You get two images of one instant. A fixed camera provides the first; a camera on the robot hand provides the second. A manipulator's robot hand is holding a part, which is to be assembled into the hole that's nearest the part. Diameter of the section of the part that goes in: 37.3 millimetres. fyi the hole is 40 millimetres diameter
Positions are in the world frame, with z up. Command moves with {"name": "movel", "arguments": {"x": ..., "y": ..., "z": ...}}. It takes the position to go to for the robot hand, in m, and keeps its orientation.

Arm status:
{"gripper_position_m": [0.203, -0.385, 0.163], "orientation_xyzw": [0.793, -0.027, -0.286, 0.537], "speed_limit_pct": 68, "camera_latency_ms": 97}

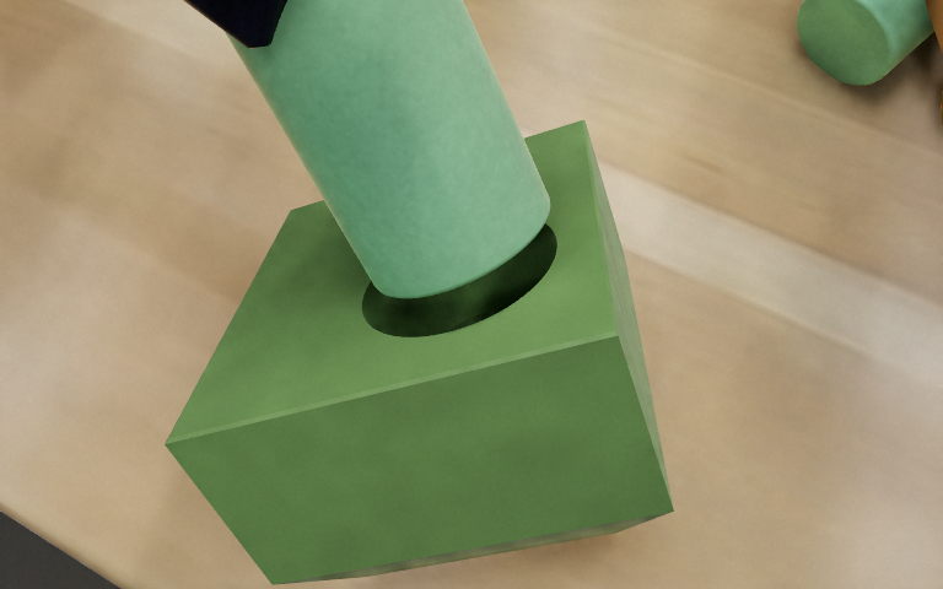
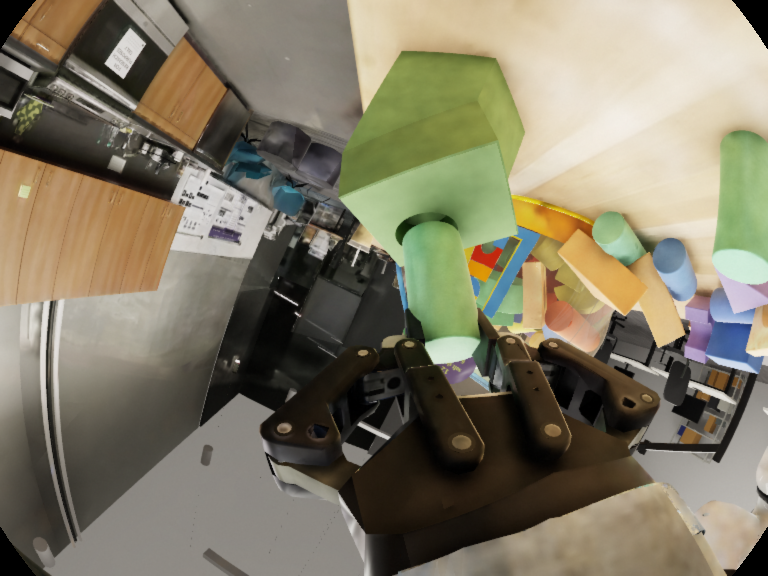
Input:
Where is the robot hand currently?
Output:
[0.203, -0.385, 0.163]
